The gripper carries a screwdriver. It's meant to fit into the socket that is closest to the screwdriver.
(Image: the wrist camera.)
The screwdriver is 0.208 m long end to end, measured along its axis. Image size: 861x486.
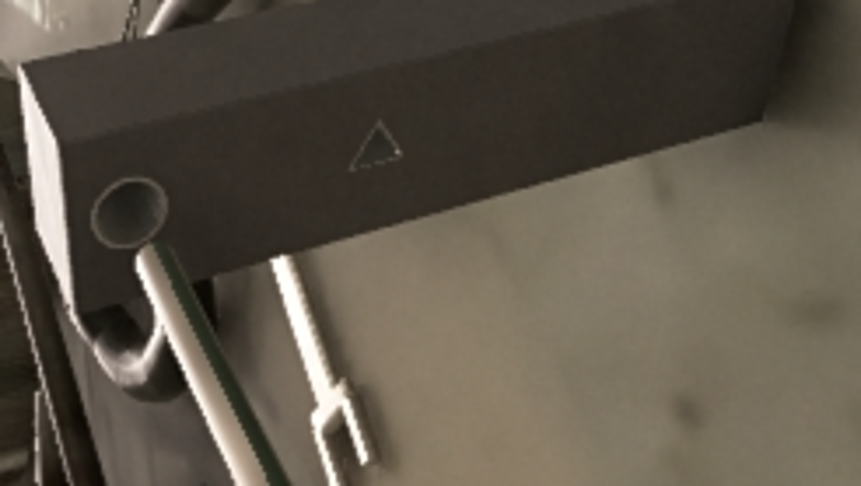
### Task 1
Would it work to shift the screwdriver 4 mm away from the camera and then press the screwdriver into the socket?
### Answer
Yes. It's already straight, so go ahead.
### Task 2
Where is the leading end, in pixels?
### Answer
(153, 256)
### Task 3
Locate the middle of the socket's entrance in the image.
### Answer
(129, 213)
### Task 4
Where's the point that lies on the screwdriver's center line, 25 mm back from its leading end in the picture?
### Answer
(249, 440)
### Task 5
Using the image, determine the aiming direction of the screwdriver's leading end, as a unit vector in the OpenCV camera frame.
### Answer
[-0.40, -0.51, 0.76]
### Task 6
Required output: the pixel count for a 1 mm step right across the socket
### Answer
9.2
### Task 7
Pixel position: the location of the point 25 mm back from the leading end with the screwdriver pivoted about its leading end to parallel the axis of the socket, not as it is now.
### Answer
(248, 440)
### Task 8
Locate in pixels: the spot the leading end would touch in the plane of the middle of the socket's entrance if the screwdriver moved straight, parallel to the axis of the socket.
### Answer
(117, 186)
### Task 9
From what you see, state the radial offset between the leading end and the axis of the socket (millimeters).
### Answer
4 mm
